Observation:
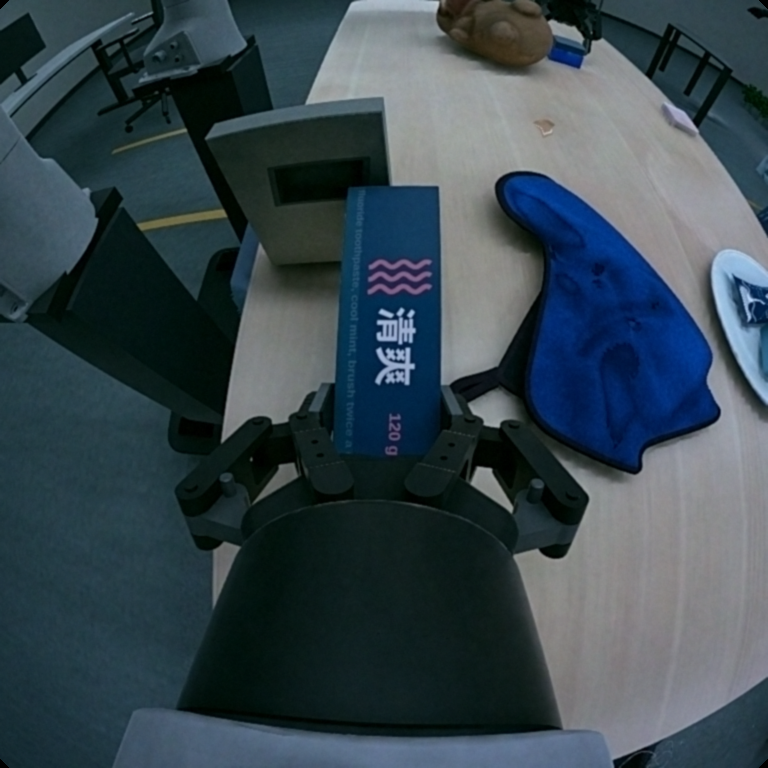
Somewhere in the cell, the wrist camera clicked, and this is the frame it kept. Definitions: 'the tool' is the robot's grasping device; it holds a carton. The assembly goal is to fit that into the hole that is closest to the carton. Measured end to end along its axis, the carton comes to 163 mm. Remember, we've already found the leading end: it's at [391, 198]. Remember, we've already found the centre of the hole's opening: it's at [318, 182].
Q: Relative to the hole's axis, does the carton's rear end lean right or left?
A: Right
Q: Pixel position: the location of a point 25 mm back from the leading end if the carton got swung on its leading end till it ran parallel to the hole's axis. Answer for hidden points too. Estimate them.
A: [389, 227]
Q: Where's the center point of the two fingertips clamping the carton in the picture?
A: [385, 402]
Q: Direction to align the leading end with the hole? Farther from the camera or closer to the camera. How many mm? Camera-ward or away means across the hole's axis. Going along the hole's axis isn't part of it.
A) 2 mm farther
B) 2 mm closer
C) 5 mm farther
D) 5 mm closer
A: B
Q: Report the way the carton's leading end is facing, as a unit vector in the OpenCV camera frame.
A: [0.04, -0.99, 0.10]
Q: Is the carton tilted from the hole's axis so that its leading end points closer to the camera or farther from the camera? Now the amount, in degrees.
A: 13 degrees closer
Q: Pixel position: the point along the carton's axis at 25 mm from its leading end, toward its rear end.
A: [389, 233]
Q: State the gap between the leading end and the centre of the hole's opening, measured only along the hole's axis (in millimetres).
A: 5
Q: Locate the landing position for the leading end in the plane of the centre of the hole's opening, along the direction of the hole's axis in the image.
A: [391, 193]
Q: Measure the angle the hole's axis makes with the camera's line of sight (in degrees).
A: 41
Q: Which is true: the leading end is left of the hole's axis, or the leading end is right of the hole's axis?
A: Right
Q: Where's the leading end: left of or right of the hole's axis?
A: Right
